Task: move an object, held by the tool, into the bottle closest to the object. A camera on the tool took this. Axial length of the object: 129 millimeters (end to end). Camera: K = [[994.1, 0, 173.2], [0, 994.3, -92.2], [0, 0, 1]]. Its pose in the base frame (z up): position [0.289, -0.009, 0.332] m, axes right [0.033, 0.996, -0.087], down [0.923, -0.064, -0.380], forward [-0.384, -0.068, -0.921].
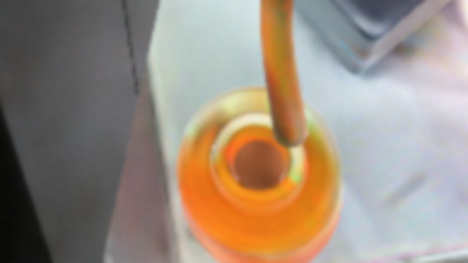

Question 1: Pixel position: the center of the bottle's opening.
(258, 156)
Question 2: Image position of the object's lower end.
(290, 134)
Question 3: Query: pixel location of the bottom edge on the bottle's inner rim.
(259, 189)
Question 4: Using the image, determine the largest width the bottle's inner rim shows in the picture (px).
66
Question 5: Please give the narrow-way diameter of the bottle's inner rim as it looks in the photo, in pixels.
63
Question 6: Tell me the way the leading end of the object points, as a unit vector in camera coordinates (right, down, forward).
[0.07, 0.61, 0.79]
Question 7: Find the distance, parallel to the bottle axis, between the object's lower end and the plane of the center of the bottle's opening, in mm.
Hard to tell from nearly end-on: probably 14 to 39 mm. A side view would settle it.
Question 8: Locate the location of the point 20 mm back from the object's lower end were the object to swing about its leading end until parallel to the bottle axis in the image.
(292, 114)
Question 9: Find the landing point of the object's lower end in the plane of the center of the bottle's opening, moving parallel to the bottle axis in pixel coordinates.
(287, 159)
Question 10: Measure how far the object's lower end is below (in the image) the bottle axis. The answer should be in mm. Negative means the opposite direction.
0.7
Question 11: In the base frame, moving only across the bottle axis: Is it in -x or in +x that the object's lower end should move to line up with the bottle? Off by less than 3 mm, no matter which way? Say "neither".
neither
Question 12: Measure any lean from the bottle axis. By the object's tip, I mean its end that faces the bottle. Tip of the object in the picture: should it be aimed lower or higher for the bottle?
higher
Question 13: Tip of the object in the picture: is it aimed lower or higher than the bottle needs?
lower
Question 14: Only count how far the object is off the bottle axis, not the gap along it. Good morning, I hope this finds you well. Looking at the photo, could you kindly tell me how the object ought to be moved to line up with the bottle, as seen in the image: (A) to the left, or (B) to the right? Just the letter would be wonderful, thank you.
A
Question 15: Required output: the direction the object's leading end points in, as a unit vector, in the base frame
[0.27, -0.03, -0.96]
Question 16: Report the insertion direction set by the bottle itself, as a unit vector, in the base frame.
[0.00, 0.00, -1.00]
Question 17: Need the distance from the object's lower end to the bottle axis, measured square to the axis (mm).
6.5
